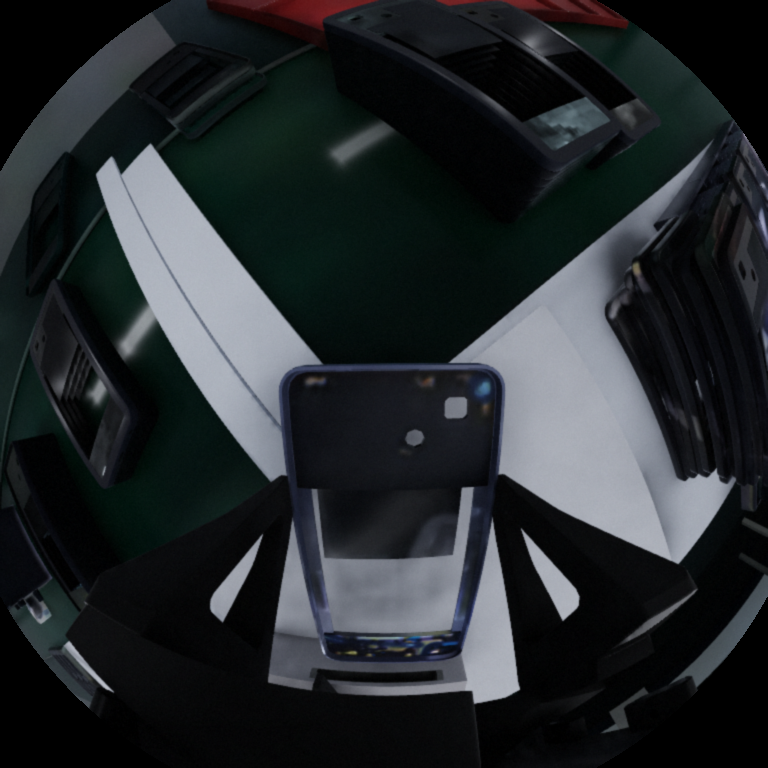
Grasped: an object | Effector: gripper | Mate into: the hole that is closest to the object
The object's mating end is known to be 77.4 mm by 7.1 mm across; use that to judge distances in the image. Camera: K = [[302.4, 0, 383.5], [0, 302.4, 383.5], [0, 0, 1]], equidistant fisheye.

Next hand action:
Swing the object's tail end 4° to the far side, pivoting on its leading end. Shift the object 10.7 mm left and 5.7 mm to the far side. Then slide it straight in.
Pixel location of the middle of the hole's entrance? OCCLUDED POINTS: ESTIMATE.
(375, 677)
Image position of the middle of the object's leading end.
(392, 658)
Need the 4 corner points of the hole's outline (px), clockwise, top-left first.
(317, 668), (436, 670), (437, 680), (315, 677)
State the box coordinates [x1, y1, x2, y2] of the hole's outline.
[315, 668, 437, 680]
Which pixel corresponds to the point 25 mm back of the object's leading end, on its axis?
(392, 637)
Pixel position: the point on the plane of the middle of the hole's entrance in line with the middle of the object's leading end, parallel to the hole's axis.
(393, 683)
